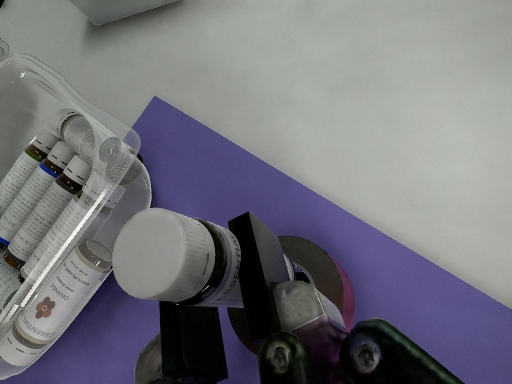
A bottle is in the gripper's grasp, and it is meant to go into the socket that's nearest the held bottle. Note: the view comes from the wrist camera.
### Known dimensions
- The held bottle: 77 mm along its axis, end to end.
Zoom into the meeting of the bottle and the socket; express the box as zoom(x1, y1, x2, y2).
zoom(90, 124, 350, 384)
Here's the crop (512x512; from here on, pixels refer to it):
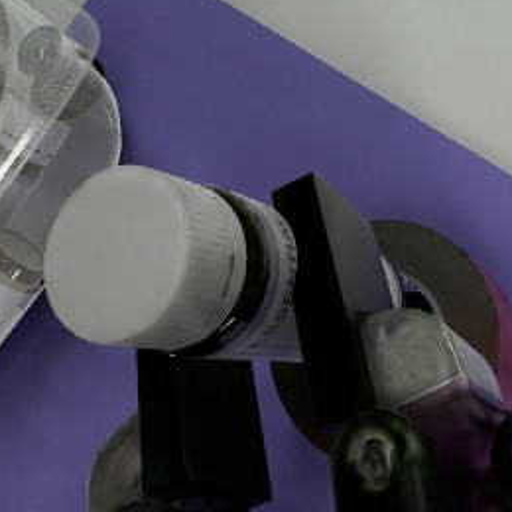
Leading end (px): (353, 303)
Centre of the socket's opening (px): (378, 340)
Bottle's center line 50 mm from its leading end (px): (227, 276)
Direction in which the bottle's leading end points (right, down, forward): [0.40, 0.27, 0.88]
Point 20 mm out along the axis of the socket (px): (342, 330)
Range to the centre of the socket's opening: 16.7 cm
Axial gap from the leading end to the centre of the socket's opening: 8 mm
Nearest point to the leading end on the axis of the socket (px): (364, 336)
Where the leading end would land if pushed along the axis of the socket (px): (367, 308)

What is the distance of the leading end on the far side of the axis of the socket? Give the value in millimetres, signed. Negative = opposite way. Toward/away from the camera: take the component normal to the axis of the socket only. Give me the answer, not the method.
4

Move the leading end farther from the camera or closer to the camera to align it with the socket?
Closer

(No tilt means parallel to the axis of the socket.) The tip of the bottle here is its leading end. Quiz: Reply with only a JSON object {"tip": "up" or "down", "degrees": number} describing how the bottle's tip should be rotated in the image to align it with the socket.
{"tip": "down", "degrees": 2.7}

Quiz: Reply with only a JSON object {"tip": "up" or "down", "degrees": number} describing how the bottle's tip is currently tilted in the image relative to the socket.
{"tip": "up", "degrees": 2.7}

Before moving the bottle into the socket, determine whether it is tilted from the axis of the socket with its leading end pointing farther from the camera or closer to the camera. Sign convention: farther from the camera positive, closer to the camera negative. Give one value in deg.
0.7
